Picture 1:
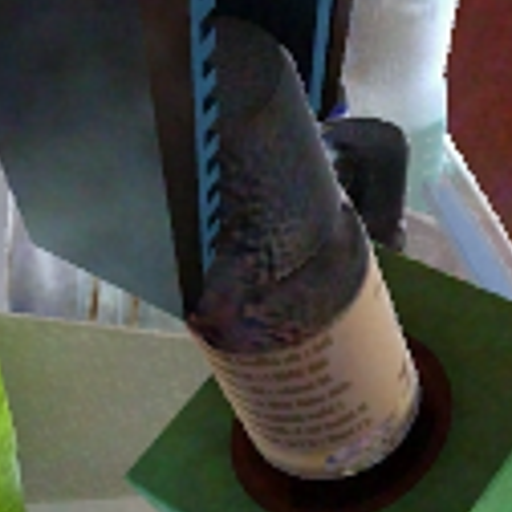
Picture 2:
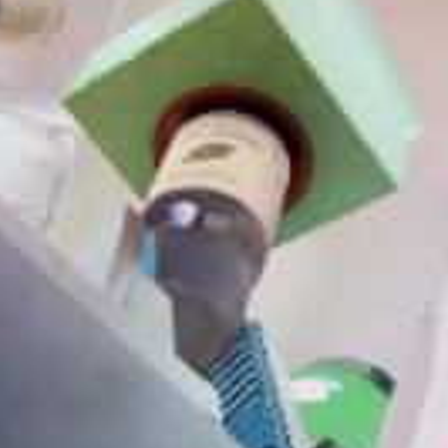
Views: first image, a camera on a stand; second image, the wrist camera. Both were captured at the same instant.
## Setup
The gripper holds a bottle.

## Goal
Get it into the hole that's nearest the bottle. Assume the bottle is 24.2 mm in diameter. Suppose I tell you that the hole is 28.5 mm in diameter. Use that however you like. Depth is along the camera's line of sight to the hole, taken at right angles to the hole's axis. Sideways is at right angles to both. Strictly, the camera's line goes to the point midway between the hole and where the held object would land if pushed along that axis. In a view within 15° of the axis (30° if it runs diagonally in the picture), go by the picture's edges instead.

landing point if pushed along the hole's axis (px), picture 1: [342, 418]
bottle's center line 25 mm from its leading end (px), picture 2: [206, 227]
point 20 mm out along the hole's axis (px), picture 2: [210, 212]
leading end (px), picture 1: [335, 407]
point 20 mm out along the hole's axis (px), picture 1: [289, 338]
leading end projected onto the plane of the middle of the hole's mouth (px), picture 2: [232, 155]
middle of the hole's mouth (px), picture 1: [339, 419]
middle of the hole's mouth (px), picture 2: [232, 157]
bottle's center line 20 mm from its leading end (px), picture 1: [296, 323]

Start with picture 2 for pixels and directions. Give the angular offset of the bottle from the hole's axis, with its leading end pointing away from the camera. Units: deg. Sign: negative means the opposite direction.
5

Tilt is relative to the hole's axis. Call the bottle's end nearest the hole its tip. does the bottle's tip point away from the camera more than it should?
yes
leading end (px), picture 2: [229, 163]

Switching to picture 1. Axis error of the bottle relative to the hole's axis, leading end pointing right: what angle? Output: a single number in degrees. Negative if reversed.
-4
